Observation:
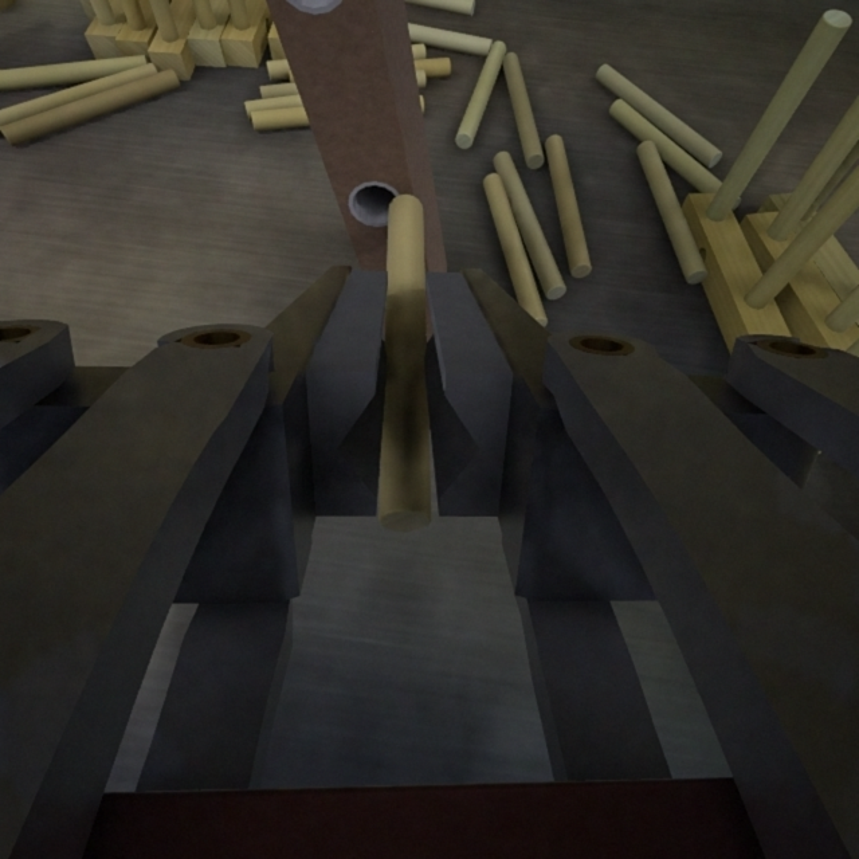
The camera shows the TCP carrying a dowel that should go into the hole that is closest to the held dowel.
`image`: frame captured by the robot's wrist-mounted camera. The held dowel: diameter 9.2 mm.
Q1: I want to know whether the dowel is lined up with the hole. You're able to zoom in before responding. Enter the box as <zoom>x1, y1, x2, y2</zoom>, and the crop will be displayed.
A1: <zoom>310, 120, 510, 320</zoom>
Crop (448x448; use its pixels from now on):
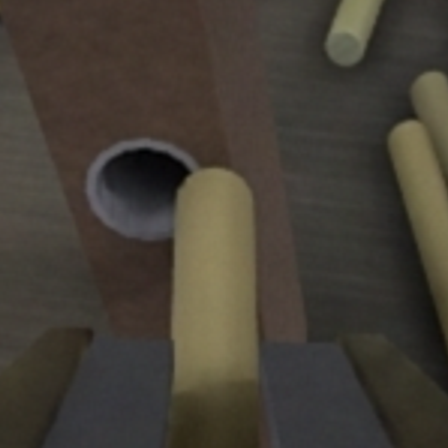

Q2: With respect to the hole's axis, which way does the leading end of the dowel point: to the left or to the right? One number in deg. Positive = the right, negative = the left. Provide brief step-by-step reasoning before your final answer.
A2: Leading end at [214, 200]
30 mm back along its center line: [214, 366]
If it were straight, that would be at [212, 390]
The difference has a component of 0.7 px to the right
At about 9.16 px/mm, that's 0.7 / 9.16 = 0.1 mm
Its tail end leans asin(0.1 / 30) = 0° that way
=> 0
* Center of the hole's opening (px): [147, 191]
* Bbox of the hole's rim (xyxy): [95, 147, 198, 232]
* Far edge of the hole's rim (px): [147, 233]
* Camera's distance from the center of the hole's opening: 16.4 cm
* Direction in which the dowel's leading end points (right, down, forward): [-0.02, -0.82, 0.57]
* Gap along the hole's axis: 2.0 mm
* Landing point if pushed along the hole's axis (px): [215, 189]
